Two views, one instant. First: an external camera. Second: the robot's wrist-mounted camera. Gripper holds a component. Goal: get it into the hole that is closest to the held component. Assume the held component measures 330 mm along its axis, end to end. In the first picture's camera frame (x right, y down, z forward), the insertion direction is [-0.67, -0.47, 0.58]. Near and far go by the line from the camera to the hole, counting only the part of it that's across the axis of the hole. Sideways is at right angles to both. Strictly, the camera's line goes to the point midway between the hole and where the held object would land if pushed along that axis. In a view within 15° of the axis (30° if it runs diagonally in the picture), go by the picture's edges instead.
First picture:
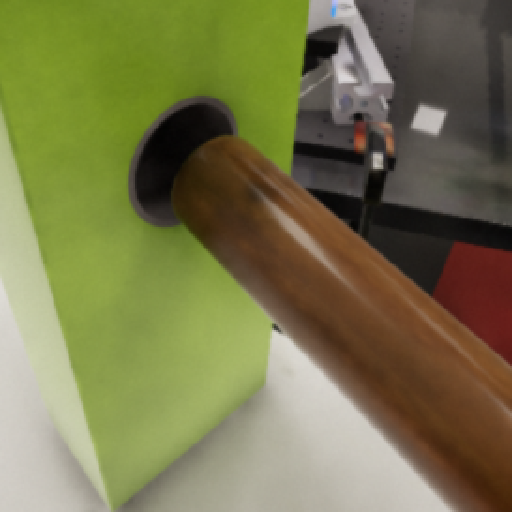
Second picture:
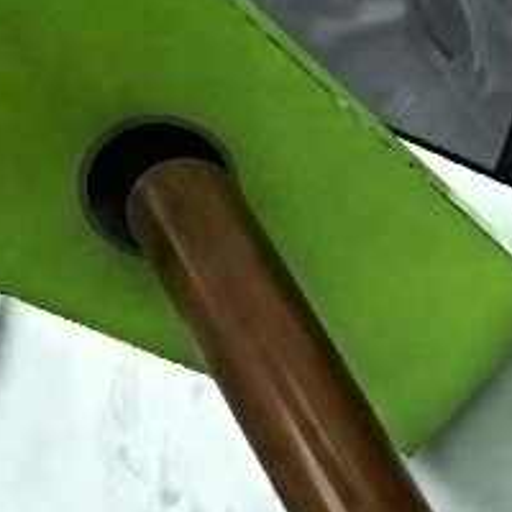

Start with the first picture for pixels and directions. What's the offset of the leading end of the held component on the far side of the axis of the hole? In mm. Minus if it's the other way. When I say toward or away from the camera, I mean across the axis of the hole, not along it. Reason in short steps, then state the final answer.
The first picture: leading end at (207, 174), hole at (187, 164)
The second picture: leading end at (180, 199), hole at (163, 192)
Let g be the gap along the axis, d the offset away from the first picture's camera, and s the offset downward in the first picture
s ≈ -0.5 mm
In the first picture it looks 3.4 mm out along the axis: 0.75 g + 0.66 d = 3.4
In the second picture it looks 1.5 mm across the axis (right is positive): 0.93 d - 0.37 s = 1.5
Solving: g = 3.3 mm, d = 1.4 mm
Answer: 1.4

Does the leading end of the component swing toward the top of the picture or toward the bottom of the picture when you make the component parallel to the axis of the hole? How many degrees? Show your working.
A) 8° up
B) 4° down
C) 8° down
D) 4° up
Leading end at (207, 174)
30 mm back along its center line: (343, 307)
If it were straight, that would be at (362, 281)
The difference has a component of 32.1 px toward the bottom of the picture
At about 7.98 px/mm, that's 32.1 / 7.98 = 4.0 mm
Its tail end leans asin(4.0 / 30) = 8° that way, so its leading end points toward the top of the picture
Answer: C
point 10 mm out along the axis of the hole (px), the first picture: (229, 193)
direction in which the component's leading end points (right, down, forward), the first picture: [-0.60, -0.58, 0.56]
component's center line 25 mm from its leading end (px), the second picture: (251, 321)
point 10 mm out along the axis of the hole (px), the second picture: (187, 230)
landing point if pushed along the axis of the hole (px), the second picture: (172, 187)
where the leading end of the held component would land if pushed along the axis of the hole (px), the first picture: (194, 165)
